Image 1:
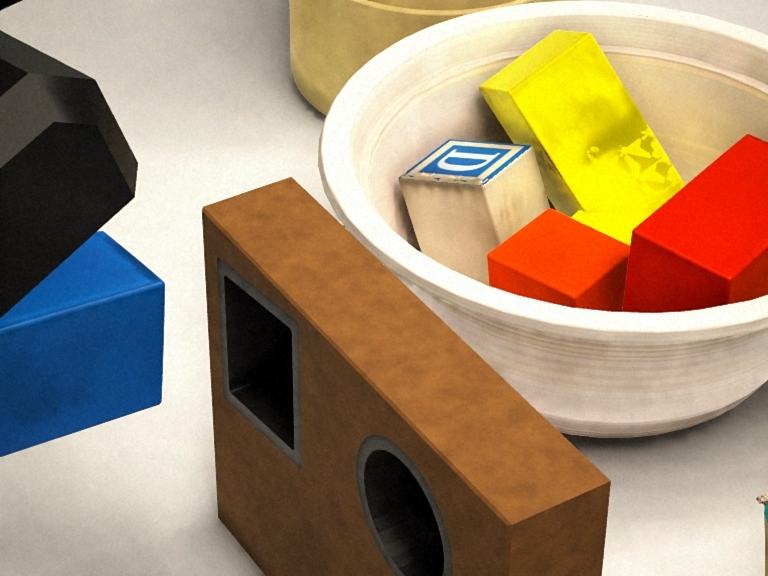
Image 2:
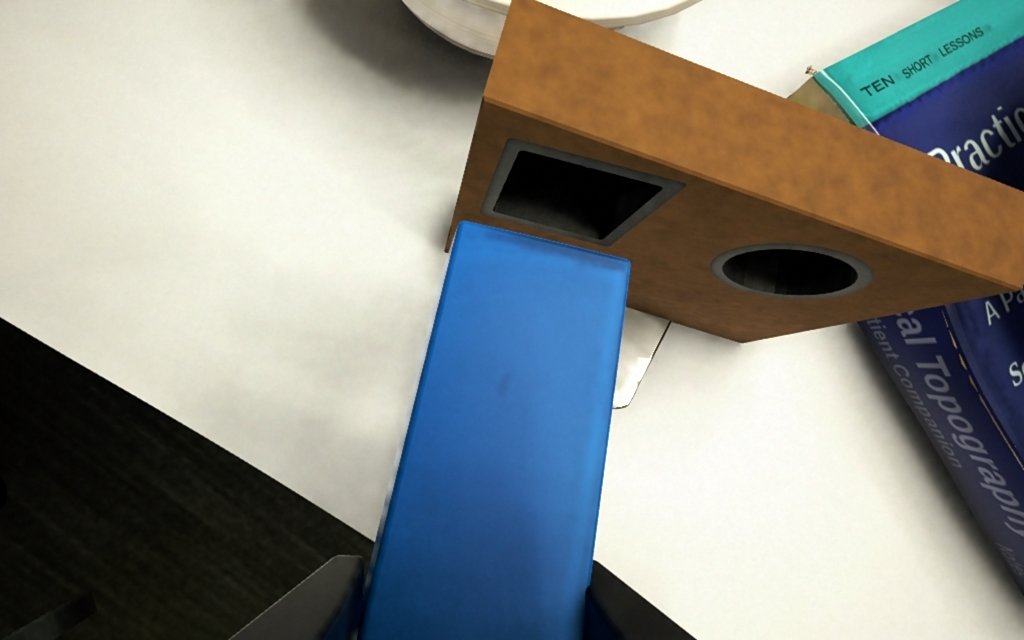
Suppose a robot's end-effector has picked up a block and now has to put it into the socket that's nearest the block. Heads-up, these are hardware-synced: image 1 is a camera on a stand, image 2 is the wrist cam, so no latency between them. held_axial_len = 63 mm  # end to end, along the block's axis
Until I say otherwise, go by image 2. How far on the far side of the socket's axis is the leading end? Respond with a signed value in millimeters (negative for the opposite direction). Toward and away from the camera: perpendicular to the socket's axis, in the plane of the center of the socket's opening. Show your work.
Image 2: leading end at [522, 268], socket at [566, 200]
Image 1: leading end at [135, 315], socket at [259, 362]
Let g be the gap along the axis, d the offset away from image 2's camera, and s the offset to the right in image 2
s ≈ -5.7 mm
In image 2 it looks 14.3 mm out along the axis: 0.9 g + 0.44 d + 0.01 s = 14.3
In image 1 it looks -19.0 mm across the axis (down is positive): 0.84 d + 0.54 s = -19.0
Solving: g = 25.2 mm, d = -19.0 mm
Answer: -19.0
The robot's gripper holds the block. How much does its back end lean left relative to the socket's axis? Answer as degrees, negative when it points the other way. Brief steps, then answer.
Leading end at [522, 268]
50 mm back along its center line: [465, 545]
If it were straight, that would be at [452, 538]
The difference has a component of 14.5 px right
At about 5.95 px/mm, that's 14.5 / 5.95 = 2.4 mm
Its back end leans asin(2.4 / 50) = 3° that way, so its leading end points left
Answer: -3
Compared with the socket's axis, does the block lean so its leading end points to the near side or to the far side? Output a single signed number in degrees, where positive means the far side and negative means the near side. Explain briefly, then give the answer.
Leading end at [522, 268]
50 mm back along its center line: [465, 545]
If it were straight, that would be at [452, 538]
The difference has a component of 5.1 px to the near side
At about 1.32 px/mm, that's 5.1 / 1.32 = 3.9 mm
Its back end leans asin(3.9 / 50) = 4° that way, so its leading end points to the far side
Answer: 4
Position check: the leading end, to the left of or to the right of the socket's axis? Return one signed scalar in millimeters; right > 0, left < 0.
-5.7
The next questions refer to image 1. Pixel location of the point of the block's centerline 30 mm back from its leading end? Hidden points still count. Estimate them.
[8, 354]
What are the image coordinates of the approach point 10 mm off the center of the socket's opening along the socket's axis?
[219, 377]
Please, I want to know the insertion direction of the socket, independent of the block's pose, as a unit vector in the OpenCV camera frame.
[0.85, -0.32, 0.43]
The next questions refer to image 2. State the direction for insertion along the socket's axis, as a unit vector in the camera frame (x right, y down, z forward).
[0.24, -0.95, 0.21]
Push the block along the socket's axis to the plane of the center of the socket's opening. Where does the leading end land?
[551, 153]
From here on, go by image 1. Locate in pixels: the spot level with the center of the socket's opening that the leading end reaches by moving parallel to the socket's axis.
[237, 279]
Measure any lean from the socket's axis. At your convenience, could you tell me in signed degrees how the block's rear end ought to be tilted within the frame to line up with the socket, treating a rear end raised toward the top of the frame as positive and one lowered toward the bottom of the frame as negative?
-2°
